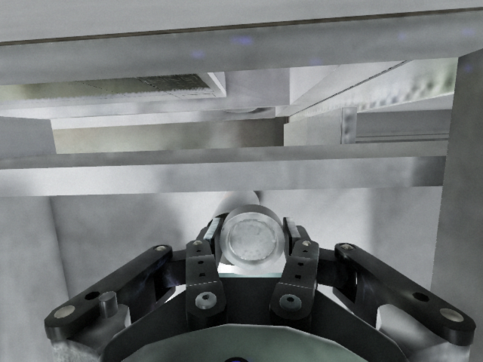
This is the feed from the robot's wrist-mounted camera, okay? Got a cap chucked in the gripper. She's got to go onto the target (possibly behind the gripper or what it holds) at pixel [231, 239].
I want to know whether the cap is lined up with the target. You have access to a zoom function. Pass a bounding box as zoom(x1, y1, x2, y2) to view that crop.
zoom(170, 140, 350, 320)
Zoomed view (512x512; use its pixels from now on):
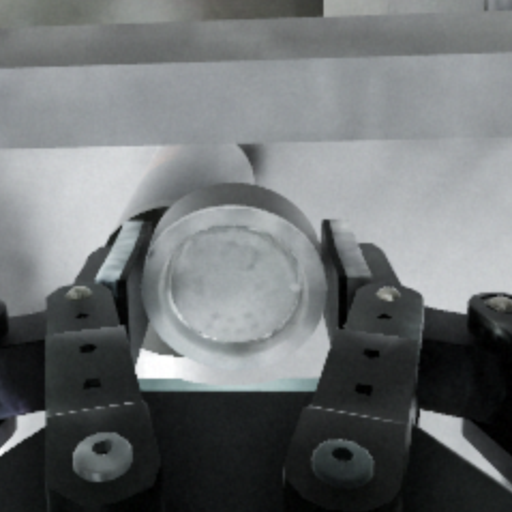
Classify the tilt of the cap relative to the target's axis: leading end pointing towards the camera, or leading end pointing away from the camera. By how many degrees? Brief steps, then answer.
If it were straight, the cap would be seen about 23° from end-on
It's seen about 30° from end-on
Its tail end leans 30 - 23 = 7° away from the camera, so its leading end points towards the camera
=> towards, 7 deg
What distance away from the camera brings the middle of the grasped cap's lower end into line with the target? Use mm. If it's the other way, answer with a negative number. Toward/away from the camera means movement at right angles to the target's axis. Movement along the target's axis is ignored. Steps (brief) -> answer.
Leading end at (234, 262), target at (175, 283)
Gap along the axis ≈ 8.9 mm
Pushed straight on, it lands at (235, 247)
Its miss has a component of 42.7 px towards the camera
Scale that way ≈ 3.78 px/mm
Offset = 42.7 / 3.78 = 11.3 mm
=> 11.3
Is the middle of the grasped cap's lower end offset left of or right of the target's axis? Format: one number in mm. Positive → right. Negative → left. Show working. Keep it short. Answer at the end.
Leading end at (234, 262), target at (175, 283)
Gap along the axis ≈ 8.9 mm
Pushed straight on, it lands at (235, 247)
Its miss has a component of 54.4 px right
Scale that way ≈ 4.01 px/mm
Offset = 54.4 / 4.01 = 13.6 mm
=> 13.6
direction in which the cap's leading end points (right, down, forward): [0.06, -0.31, 0.95]
